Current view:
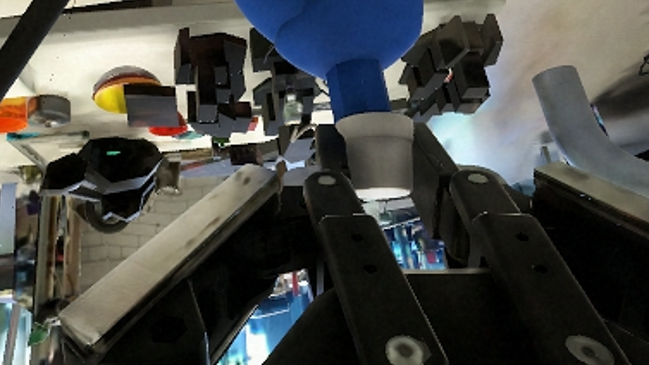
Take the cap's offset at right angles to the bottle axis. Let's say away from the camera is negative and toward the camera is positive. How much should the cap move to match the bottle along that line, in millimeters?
-3.7 mm
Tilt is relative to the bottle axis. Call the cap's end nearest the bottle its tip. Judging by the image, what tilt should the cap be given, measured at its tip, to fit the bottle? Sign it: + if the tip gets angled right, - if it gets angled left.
-7.3°
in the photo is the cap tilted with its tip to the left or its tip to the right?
right
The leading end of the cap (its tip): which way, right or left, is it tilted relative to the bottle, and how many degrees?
Right, 7.3°
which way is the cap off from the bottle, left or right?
right
